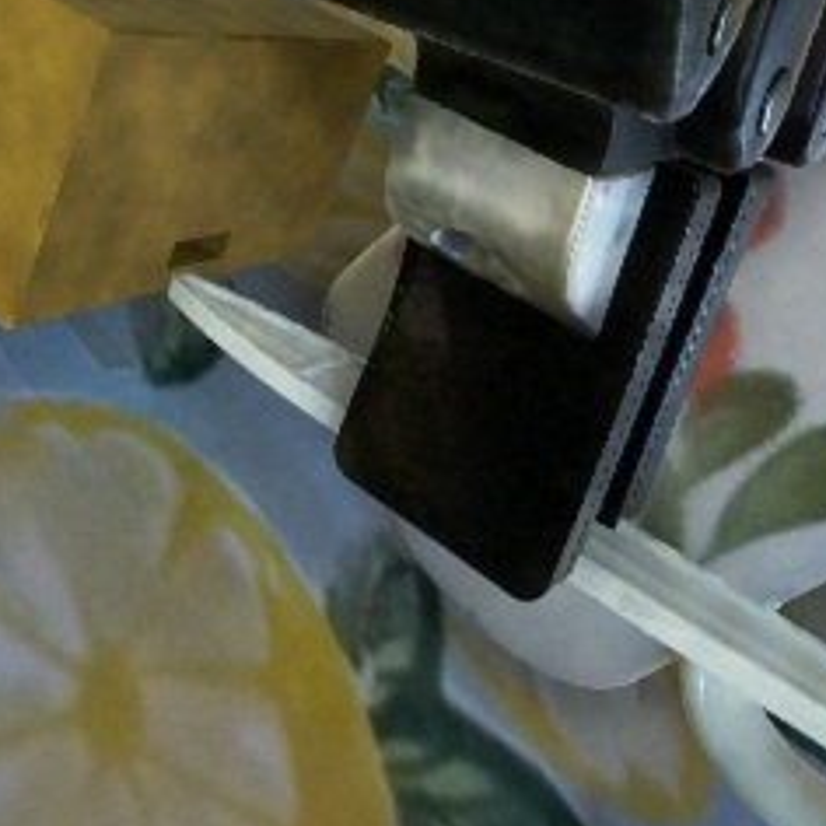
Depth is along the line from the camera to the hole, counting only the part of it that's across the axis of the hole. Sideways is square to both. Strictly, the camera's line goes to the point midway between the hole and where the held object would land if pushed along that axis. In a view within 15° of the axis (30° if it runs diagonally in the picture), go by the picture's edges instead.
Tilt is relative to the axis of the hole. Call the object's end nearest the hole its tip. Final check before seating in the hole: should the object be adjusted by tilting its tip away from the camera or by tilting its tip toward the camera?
It should be adjusted by tilting its tip 7° toward the camera.

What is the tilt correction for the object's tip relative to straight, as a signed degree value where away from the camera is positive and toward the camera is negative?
-7°

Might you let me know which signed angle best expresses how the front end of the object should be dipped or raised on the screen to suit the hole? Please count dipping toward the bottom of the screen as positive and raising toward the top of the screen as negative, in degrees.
-3°

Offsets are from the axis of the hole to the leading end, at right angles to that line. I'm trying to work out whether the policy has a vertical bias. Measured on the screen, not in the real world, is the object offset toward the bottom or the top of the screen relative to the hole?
Bottom

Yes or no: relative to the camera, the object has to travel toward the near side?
No

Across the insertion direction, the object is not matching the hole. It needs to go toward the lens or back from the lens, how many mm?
Back from the lens, 1.8 mm.
